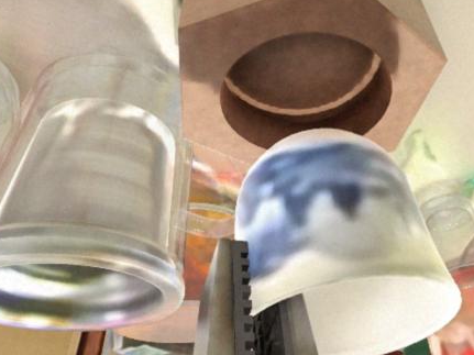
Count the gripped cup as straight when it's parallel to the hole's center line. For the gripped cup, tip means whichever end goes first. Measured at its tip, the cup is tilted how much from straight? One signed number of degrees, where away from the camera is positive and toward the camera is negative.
+5°
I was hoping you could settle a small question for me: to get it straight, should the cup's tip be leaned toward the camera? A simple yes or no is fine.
Yes
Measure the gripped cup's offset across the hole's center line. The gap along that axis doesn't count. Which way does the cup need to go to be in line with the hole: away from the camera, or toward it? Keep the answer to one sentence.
It needs to go toward the camera.
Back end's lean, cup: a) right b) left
a
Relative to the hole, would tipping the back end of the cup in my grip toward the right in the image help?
No
